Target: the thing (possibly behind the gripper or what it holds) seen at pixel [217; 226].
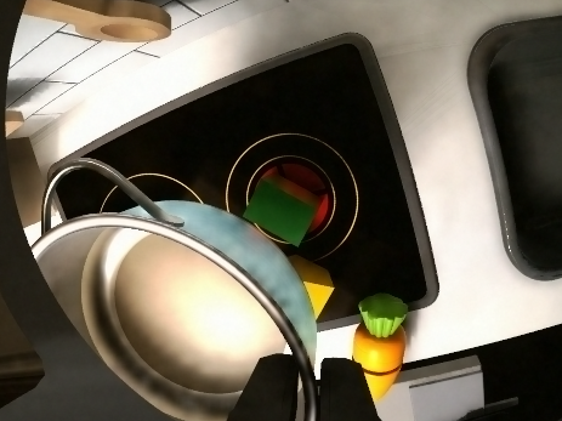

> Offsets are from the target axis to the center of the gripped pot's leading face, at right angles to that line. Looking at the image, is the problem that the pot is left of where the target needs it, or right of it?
It's right of it.

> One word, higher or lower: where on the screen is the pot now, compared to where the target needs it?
lower
